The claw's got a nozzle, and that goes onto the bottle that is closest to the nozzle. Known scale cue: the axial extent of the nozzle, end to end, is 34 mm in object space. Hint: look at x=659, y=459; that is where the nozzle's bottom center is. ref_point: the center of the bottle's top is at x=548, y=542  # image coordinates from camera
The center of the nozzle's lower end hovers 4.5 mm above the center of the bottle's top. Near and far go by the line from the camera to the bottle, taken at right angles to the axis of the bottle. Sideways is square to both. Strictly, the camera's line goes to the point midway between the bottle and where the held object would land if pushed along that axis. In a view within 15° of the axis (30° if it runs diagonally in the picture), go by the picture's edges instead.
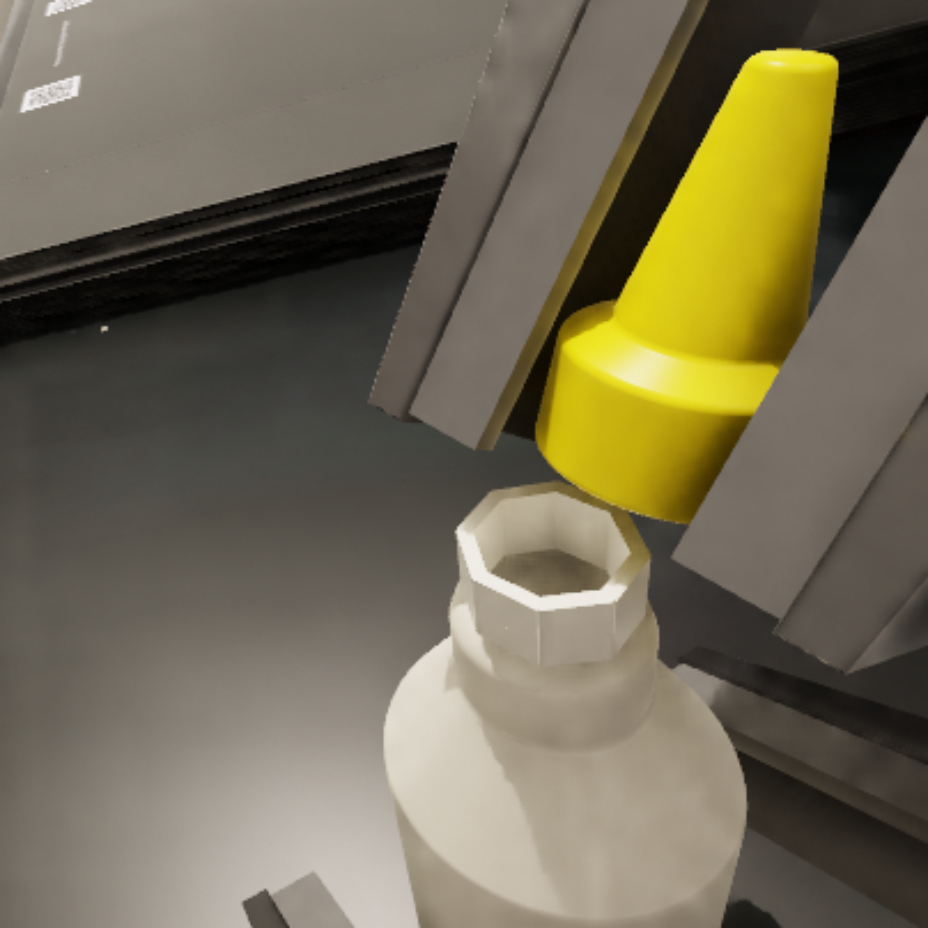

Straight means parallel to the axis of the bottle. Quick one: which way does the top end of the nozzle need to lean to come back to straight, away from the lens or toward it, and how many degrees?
Toward the lens, 13°

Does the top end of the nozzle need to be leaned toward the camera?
Yes

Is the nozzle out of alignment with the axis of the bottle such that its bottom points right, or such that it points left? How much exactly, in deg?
10° left

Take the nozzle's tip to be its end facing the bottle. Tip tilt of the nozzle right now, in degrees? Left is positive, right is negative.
+10°

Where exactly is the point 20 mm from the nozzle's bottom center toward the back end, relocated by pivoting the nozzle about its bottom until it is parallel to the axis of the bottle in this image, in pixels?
x=677, y=270

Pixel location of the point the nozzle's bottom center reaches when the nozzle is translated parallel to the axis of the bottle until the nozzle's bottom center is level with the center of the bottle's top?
x=656, y=495

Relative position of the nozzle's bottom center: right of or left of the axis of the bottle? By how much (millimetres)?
8.1 mm right

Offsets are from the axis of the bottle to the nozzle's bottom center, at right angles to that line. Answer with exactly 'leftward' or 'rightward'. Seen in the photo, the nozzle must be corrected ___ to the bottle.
leftward

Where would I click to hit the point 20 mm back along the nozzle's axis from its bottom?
x=730, y=245

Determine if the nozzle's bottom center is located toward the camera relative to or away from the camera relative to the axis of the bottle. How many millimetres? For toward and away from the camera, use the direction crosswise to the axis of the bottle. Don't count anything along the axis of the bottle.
7.0 mm away
